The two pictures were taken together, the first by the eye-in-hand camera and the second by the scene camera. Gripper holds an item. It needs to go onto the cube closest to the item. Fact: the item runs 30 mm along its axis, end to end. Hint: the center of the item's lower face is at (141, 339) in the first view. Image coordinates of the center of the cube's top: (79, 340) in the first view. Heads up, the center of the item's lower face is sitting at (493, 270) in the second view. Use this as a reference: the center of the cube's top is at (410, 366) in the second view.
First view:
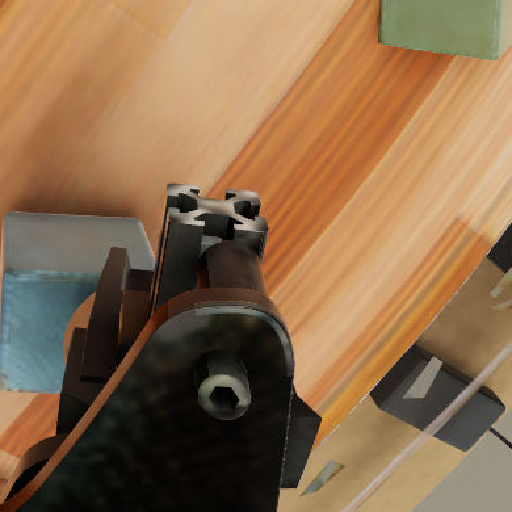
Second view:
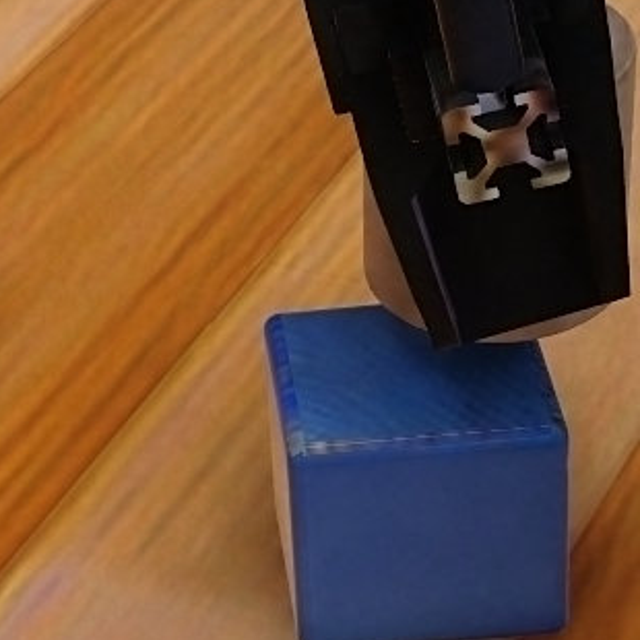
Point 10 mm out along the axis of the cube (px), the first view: (83, 369)
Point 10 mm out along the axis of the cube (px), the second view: (407, 292)
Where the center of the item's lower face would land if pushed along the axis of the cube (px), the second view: (494, 328)
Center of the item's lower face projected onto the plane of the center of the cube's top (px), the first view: (135, 316)

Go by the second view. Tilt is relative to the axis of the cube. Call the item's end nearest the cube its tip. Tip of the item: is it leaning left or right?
Left.

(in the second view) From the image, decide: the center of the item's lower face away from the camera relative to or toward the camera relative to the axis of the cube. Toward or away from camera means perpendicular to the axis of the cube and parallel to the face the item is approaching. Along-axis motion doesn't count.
Away

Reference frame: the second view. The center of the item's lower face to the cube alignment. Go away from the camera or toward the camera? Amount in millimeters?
Toward, 7.2 mm

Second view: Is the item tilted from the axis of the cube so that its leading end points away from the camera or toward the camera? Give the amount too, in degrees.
Away, 1°

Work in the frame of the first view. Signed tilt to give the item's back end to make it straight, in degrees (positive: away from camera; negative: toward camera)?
-2°
